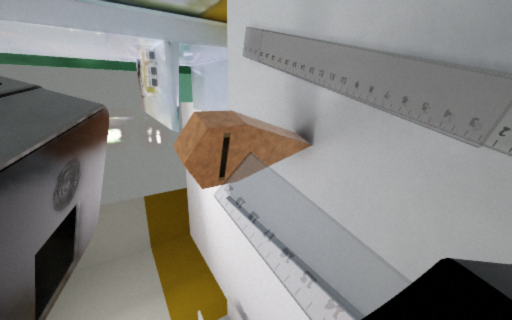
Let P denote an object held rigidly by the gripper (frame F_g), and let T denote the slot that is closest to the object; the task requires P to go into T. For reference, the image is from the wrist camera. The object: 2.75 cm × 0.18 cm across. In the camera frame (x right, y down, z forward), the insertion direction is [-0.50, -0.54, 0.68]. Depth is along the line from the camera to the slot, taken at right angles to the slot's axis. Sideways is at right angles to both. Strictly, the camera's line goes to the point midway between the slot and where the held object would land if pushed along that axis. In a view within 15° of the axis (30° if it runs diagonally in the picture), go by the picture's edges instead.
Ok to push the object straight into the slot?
Not yet. Tilt the object's rear end 6° left, pivoting on its leading end. Turn it 41° counterclockwise, as seen from its rear end. Move the object 1 mm right and 16 mm farther from the camera. Then guide it straight in.
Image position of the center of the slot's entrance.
(224, 158)
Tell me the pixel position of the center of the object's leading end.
(232, 173)
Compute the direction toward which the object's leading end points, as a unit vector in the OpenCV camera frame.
[-0.58, -0.48, 0.66]
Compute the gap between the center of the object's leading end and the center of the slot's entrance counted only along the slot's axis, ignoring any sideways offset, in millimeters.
30
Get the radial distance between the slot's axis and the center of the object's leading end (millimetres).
16
